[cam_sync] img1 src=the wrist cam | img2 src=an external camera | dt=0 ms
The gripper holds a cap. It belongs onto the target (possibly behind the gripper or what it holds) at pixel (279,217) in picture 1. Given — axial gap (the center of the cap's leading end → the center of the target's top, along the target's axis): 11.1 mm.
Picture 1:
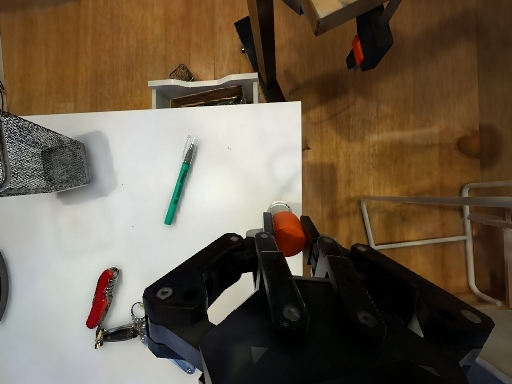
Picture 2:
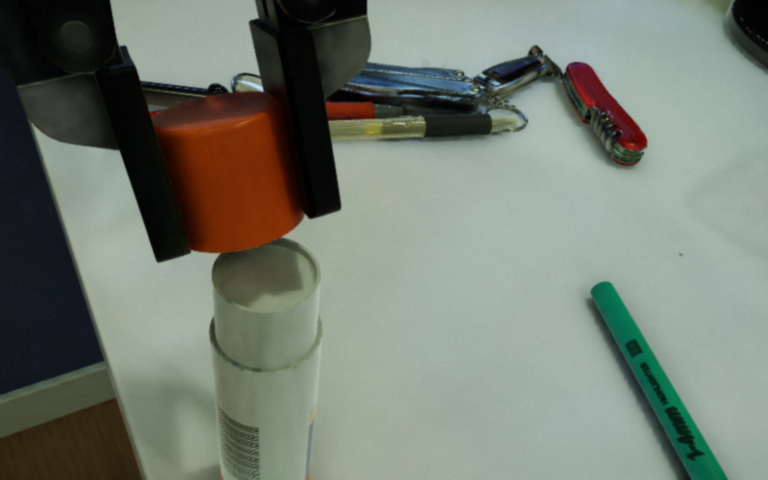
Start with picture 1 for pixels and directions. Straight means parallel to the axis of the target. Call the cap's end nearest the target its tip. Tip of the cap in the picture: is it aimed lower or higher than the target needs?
higher
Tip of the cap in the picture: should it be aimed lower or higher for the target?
lower
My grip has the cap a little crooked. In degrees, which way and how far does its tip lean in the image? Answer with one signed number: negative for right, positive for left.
4°
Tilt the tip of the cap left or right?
Right
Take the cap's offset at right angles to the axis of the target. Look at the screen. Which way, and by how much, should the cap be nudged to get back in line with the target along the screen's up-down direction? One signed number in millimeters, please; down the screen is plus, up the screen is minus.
-5.5 mm
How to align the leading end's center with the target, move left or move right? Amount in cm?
left, 0.35 cm
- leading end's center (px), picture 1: (283, 225)
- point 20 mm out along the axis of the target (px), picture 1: (279, 220)
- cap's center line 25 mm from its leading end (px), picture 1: (287, 242)
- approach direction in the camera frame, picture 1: [0.11, 0.02, 0.99]
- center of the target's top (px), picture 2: (266, 272)
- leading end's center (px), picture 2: (241, 223)
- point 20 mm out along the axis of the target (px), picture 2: (266, 203)
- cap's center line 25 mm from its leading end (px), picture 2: (214, 109)
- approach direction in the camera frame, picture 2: [-0.12, 0.73, 0.67]
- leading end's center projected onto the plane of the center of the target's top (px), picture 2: (243, 260)
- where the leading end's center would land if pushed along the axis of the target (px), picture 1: (283, 223)
